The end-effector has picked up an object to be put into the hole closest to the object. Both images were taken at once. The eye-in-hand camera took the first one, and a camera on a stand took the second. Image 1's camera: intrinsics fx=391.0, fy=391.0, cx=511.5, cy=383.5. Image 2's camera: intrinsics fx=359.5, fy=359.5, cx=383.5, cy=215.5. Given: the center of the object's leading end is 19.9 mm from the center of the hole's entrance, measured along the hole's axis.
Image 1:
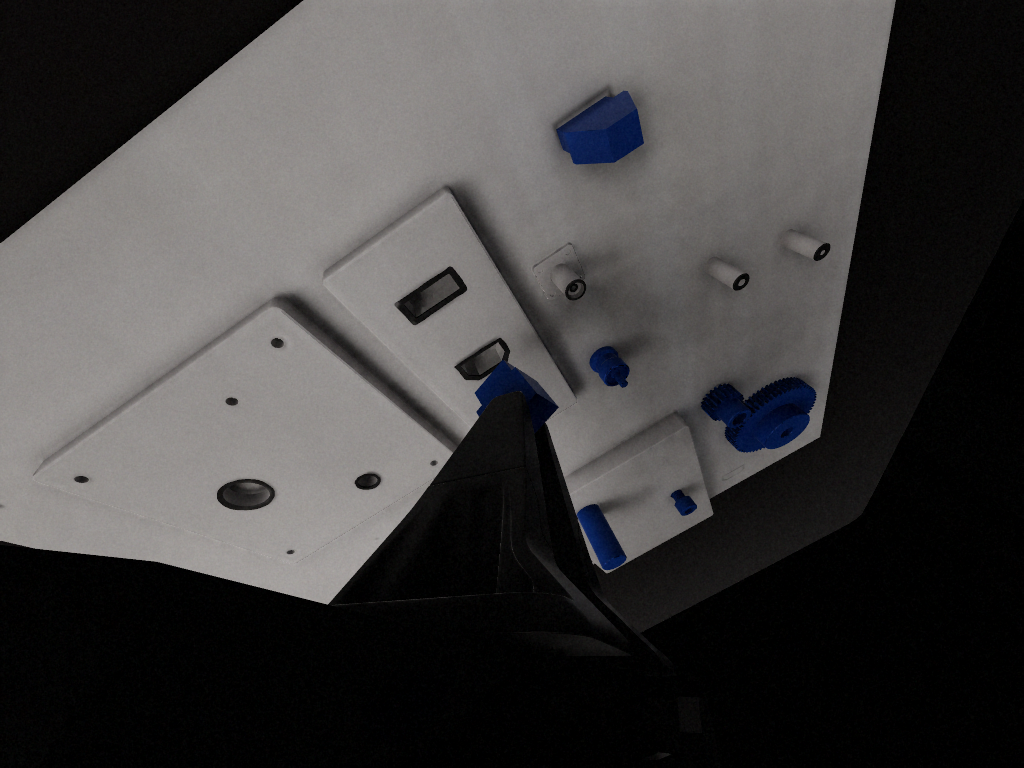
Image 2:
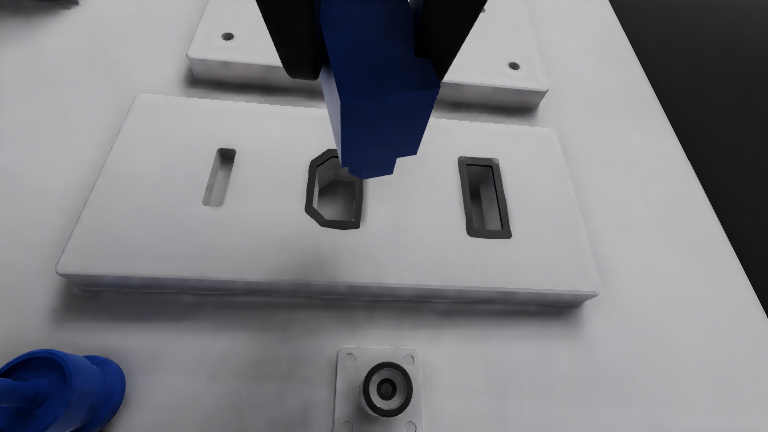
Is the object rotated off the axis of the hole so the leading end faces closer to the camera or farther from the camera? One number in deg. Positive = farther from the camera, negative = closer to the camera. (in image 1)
1.1
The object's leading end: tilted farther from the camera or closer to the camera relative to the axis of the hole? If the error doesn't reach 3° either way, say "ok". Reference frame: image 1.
ok
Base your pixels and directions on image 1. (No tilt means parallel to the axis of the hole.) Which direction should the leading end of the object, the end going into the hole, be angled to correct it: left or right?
right
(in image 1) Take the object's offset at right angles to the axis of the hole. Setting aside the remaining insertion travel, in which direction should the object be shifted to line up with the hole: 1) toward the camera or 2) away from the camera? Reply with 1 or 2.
2
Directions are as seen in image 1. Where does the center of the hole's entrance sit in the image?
[485, 362]
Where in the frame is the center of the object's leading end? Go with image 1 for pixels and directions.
[496, 380]
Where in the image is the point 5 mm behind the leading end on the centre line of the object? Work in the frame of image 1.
[501, 388]
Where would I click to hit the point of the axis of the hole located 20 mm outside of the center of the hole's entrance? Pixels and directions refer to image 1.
[498, 392]
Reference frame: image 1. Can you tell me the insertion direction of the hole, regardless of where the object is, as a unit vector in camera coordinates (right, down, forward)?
[-0.30, -0.62, 0.73]
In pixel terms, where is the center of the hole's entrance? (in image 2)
[335, 186]
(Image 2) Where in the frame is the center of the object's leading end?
[361, 140]
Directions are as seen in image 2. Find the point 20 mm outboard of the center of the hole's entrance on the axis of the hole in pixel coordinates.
[334, 129]
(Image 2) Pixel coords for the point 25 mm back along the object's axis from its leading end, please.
[370, 33]
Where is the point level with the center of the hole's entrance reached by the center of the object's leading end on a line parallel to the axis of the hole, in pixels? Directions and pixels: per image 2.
[357, 195]
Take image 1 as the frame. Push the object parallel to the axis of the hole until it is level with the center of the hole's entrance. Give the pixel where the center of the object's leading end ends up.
[482, 351]
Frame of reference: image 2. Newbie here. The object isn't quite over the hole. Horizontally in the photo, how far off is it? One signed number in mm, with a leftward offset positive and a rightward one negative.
-5 mm
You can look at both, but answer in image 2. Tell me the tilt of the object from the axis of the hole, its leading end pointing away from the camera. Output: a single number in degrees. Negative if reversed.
7.5
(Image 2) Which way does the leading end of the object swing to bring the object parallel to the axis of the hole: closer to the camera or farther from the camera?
Closer
